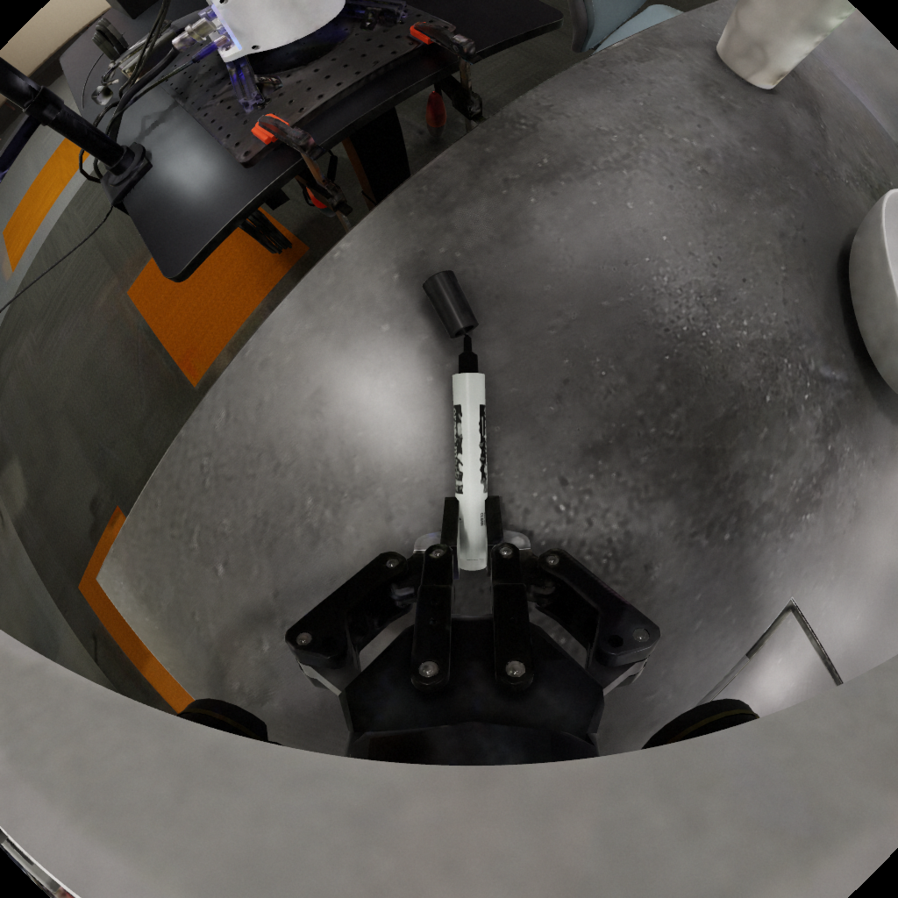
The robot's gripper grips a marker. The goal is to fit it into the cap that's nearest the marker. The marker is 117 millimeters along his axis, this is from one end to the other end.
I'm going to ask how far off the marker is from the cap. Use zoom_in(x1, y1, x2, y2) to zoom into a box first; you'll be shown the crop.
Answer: zoom_in(430, 310, 530, 410)
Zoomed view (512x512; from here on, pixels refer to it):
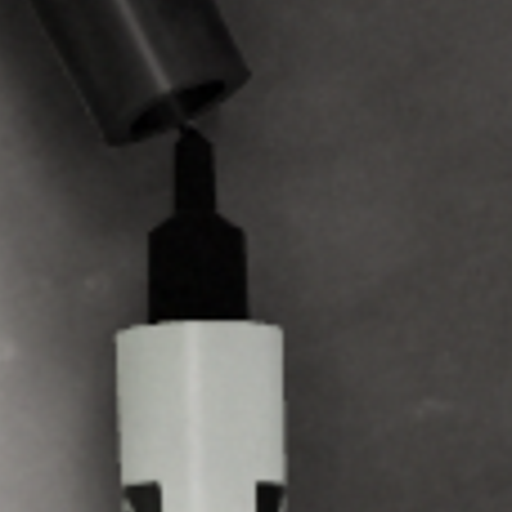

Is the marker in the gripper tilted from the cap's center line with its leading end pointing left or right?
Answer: right

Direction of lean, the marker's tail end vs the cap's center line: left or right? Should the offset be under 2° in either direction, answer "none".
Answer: left
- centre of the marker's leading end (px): (192, 125)
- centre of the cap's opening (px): (177, 106)
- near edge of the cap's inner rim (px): (172, 95)
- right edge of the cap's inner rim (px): (226, 83)
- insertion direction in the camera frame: [-0.43, -0.90, -0.01]
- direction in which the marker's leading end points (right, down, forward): [-0.02, -1.00, -0.03]
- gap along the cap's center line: 2.8 mm
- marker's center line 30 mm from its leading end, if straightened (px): (329, 395)
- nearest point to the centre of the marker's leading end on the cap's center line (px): (190, 131)
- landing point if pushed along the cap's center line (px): (179, 100)
